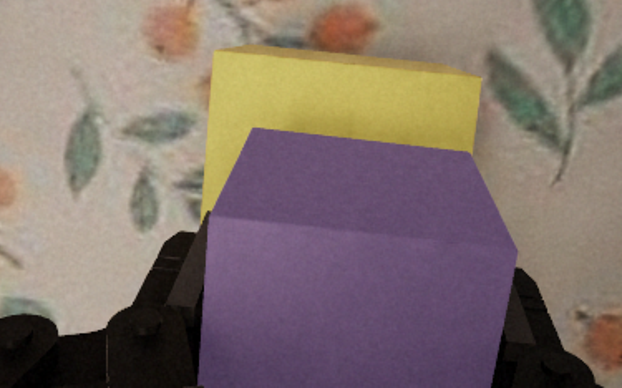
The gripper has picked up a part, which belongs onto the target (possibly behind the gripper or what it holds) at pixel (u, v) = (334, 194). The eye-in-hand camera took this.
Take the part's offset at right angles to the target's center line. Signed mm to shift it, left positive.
3.5 mm
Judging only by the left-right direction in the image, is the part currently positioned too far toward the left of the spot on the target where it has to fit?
No
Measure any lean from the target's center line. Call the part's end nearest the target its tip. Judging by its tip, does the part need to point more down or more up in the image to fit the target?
down
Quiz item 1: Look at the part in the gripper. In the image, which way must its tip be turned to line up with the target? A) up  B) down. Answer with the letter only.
B
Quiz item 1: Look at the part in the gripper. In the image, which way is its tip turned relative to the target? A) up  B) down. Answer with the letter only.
A
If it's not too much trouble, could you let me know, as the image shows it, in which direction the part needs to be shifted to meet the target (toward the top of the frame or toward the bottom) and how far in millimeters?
Toward the top of the frame, 5.9 mm
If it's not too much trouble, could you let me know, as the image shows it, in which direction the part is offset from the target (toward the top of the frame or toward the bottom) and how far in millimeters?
Toward the bottom of the frame, 5.9 mm
